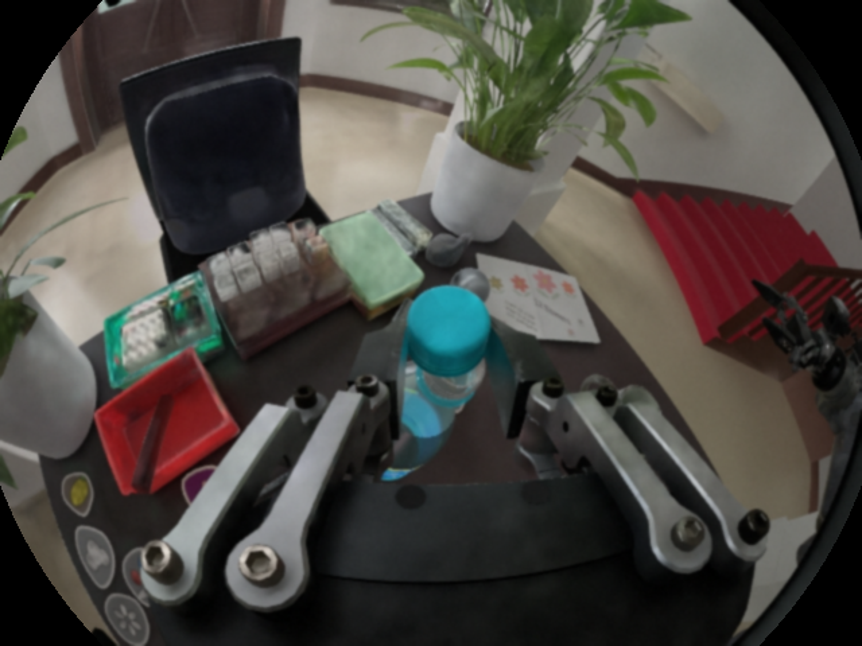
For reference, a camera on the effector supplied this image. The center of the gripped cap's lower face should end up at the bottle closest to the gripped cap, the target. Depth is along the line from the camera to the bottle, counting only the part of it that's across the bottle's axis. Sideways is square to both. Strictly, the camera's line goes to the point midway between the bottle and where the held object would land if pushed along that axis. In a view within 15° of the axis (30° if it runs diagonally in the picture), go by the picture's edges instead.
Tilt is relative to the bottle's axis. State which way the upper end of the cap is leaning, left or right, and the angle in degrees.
Left, 12 degrees

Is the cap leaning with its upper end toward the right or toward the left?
Its upper end is leaning toward the left.

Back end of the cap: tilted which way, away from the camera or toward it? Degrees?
Toward the camera, 9°

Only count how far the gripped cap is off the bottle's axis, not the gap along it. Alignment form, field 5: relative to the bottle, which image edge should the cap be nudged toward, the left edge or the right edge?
Right edge

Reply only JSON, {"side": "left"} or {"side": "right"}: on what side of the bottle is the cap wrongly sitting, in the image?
{"side": "left"}
